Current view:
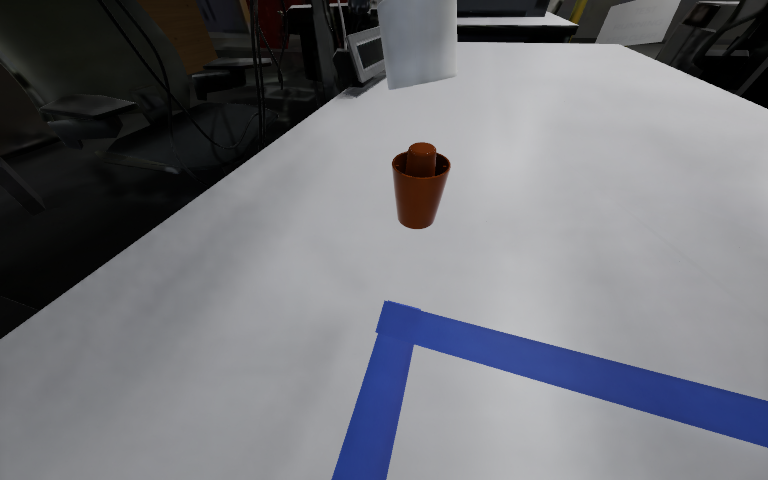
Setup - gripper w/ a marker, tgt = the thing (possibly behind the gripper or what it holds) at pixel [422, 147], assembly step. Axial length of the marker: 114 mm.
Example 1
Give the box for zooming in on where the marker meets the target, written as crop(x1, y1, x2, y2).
crop(300, 0, 520, 220)
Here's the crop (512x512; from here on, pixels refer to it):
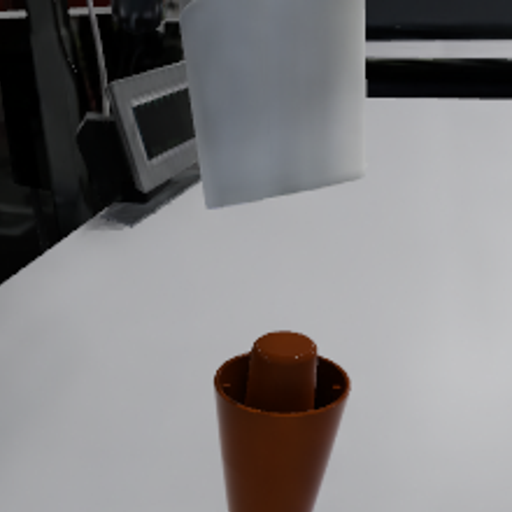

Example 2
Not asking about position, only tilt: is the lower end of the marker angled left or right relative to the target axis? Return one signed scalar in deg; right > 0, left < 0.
10.3

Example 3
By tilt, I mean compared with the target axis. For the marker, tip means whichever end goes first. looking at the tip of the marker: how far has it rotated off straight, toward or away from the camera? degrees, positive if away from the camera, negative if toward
-11.4°

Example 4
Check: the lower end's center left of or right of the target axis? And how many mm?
left, 2 mm

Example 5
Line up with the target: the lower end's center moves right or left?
right

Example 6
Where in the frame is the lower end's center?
(283, 194)

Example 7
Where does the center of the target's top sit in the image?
(285, 343)

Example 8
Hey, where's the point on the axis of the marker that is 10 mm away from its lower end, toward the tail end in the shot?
(275, 79)

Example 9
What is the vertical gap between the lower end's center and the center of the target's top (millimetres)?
17 mm

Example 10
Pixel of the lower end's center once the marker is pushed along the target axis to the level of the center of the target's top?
(272, 343)

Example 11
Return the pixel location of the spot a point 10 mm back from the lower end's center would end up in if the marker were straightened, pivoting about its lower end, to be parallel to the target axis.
(292, 77)
